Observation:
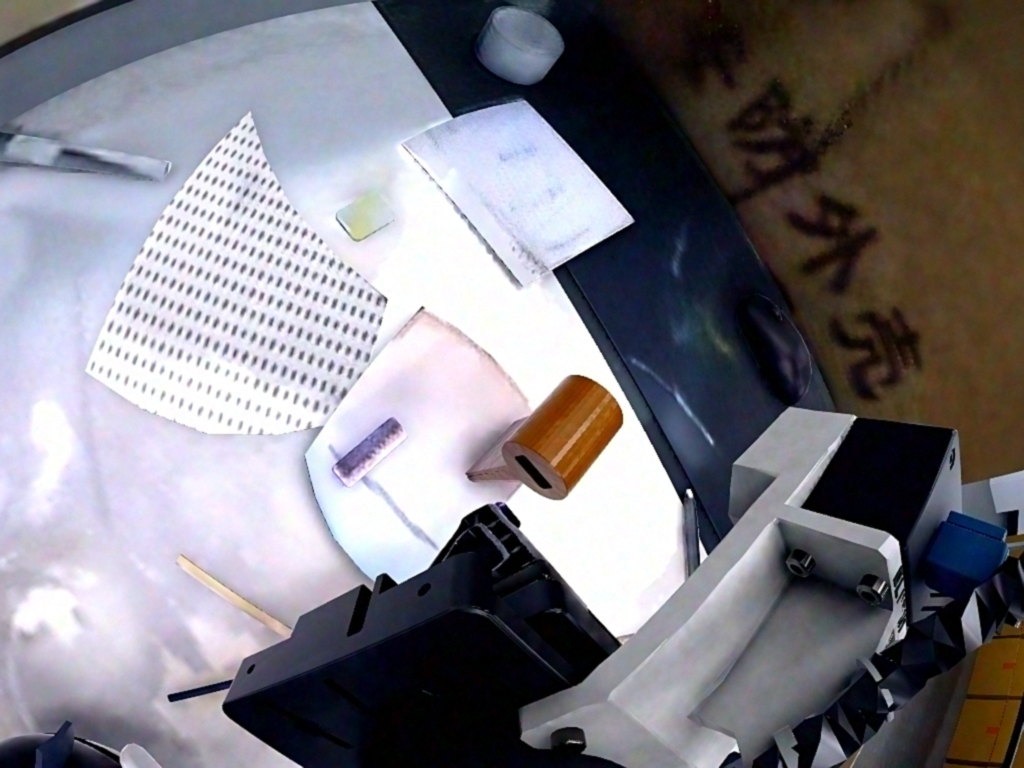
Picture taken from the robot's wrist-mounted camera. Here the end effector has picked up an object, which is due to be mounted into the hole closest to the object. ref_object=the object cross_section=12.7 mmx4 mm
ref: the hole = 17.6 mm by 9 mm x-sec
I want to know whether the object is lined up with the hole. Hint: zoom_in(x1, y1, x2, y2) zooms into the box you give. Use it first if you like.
zoom_in(490, 440, 600, 550)
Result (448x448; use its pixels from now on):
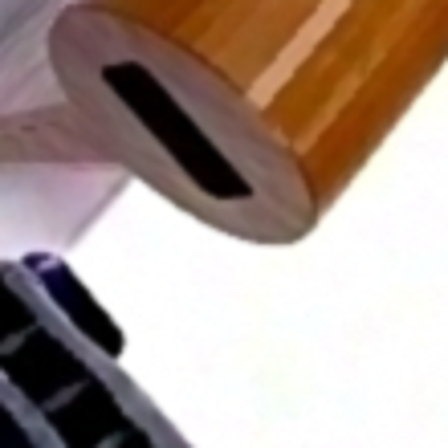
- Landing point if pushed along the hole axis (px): (210, 145)
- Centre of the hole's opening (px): (176, 132)
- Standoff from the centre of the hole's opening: 18.7 mm
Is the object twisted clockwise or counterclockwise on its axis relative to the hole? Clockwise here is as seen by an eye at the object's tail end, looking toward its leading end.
Clockwise
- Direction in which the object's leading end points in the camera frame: [0.62, -0.62, 0.47]
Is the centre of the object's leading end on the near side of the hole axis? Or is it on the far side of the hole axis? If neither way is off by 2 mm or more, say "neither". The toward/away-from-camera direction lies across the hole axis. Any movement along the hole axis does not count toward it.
Near side
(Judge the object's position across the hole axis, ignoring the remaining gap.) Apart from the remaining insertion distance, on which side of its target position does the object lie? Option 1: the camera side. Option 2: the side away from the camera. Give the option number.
1
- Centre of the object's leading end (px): (84, 292)
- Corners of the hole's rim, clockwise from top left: (93, 68), (139, 60), (259, 196), (210, 199)
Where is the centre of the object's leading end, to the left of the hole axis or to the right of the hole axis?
Right
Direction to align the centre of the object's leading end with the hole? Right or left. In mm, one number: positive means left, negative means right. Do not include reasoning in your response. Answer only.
3.2
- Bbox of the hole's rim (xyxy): [93, 60, 259, 199]
